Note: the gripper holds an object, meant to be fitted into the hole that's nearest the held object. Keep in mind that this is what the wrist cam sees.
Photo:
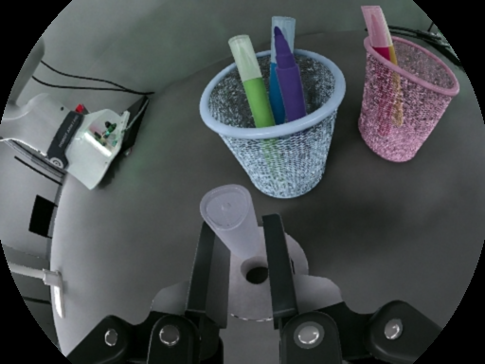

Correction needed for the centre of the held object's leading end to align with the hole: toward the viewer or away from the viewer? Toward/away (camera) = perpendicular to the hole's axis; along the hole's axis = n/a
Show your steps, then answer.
Leading end at (244, 242), hole at (255, 269)
Gap along the axis ≈ 27.4 mm
Pushed straight in, it lands at (252, 262)
Its miss has a component of 7.5 px away from the viewer
Scale that way ≈ 1.56 px/mm
Offset = 7.5 / 1.56 = 4.8 mm
Answer: Toward
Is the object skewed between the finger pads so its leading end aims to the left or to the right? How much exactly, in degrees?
Right, 1 degree
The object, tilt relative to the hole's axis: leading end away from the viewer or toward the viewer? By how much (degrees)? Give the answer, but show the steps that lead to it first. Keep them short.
Leading end at (244, 242)
30 mm back along its center line: (228, 211)
If it were straight, that would be at (228, 200)
The difference has a component of 10.0 px toward the viewer
At about 2.4 px/mm, that's 10.0 / 2.4 = 4.2 mm
Its tail end leans asin(4.2 / 30) = 8° that way, so its leading end points away from the viewer
Answer: Away, 8 degrees
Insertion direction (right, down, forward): [0.17, 0.72, 0.67]
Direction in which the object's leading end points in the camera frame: [0.17, 0.62, 0.77]
